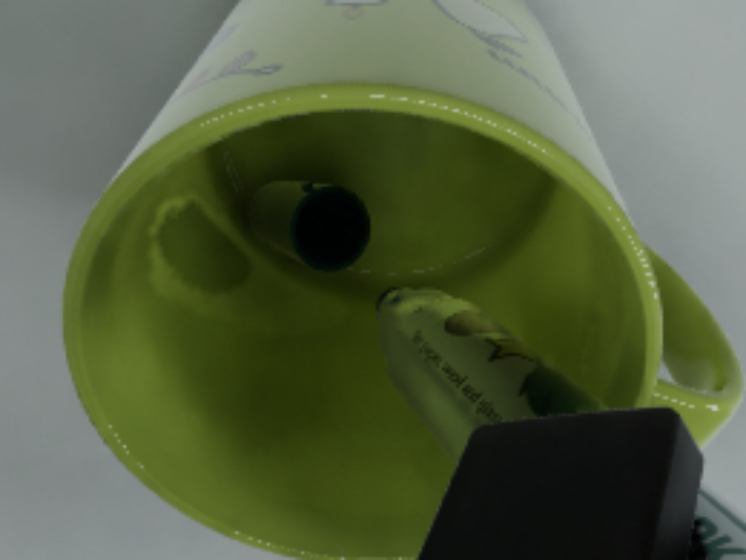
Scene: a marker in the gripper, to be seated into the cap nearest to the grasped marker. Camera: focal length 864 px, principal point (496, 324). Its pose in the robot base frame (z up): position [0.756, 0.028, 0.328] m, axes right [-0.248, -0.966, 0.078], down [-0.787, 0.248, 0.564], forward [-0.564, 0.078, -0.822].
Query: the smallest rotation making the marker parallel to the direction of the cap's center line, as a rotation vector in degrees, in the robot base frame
[11, 3, 0]
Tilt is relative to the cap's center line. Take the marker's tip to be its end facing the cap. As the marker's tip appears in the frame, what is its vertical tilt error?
Tip tilted up
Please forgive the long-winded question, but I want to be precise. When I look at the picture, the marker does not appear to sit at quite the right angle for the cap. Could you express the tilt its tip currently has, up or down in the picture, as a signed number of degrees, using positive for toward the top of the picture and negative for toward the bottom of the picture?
+10°
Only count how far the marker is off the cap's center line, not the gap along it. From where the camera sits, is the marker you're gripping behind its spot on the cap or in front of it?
In front
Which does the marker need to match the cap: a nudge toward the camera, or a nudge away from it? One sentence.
It needs a nudge away from the camera.
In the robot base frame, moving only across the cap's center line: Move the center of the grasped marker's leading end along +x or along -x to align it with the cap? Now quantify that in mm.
+x, 4.3 mm
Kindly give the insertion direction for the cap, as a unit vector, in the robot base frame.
[-0.15, 0.55, -0.82]
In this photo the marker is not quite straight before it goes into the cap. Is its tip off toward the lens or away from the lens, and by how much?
Away from the lens, 5°
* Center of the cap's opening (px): (331, 229)
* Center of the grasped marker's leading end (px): (388, 299)
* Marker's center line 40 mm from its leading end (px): (484, 396)
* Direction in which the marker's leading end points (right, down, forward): [-0.42, -0.34, 0.84]
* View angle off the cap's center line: 25°
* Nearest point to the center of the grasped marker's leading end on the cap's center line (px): (416, 254)
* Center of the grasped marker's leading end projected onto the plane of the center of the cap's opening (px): (307, 266)
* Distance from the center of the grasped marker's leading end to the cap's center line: 9.2 mm
